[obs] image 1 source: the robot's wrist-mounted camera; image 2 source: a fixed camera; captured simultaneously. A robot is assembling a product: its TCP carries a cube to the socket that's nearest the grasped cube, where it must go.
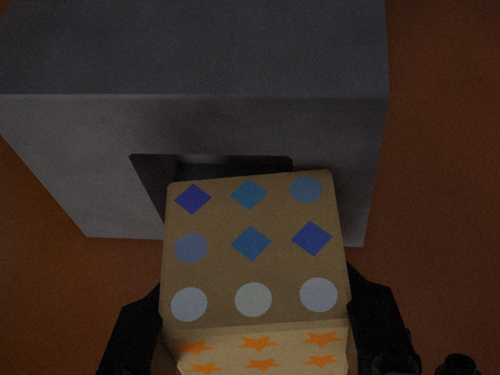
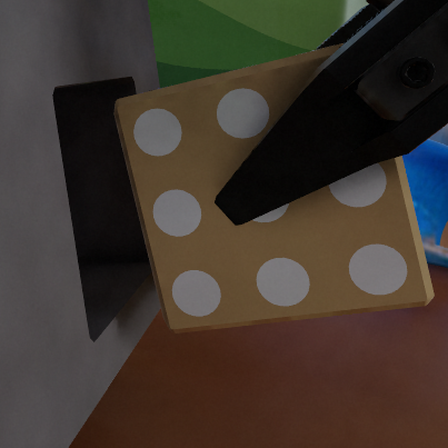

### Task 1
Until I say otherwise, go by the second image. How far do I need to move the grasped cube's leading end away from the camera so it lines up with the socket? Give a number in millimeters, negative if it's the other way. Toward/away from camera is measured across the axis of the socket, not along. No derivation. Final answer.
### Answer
-13.4
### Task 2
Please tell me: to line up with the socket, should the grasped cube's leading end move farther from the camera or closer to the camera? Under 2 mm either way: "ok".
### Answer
Closer
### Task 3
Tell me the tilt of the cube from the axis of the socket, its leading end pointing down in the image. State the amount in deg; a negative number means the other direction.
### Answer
+7
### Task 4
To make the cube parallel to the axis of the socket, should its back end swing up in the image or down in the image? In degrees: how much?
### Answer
Down, 7°
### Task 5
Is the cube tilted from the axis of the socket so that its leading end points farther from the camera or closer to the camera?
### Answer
Closer
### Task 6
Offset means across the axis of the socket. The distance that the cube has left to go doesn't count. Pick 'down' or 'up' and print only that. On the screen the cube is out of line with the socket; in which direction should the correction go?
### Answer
up
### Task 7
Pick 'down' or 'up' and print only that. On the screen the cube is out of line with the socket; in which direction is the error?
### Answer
down
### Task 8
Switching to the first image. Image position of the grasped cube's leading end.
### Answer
(255, 217)
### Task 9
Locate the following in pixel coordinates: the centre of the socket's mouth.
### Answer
(220, 196)
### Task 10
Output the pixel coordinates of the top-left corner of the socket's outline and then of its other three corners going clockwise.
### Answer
(126, 153), (292, 155), (297, 232), (166, 227)
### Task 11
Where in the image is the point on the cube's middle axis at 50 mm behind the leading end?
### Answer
(262, 354)
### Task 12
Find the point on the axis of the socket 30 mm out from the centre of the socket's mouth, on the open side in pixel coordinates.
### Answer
(209, 275)
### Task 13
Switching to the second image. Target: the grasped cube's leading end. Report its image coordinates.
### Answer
(154, 195)
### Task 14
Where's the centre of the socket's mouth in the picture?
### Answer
(115, 189)
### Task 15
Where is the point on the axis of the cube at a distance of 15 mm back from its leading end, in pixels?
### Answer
(212, 184)
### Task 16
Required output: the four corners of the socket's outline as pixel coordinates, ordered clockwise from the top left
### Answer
(51, 87), (133, 75), (160, 260), (91, 346)
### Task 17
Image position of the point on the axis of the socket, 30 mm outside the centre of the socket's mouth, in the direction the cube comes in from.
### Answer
(242, 181)
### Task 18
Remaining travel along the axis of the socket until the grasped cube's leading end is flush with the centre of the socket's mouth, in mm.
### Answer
5.5 mm
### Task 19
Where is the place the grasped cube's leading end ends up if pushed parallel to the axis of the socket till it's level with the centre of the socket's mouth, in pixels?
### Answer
(134, 196)
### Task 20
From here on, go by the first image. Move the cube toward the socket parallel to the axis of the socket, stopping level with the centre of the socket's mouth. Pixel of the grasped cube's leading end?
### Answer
(256, 204)
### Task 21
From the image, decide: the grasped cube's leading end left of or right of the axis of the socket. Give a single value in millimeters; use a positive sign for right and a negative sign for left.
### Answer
+13.3
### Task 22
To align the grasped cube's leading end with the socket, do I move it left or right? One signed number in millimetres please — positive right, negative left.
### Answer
-13.3
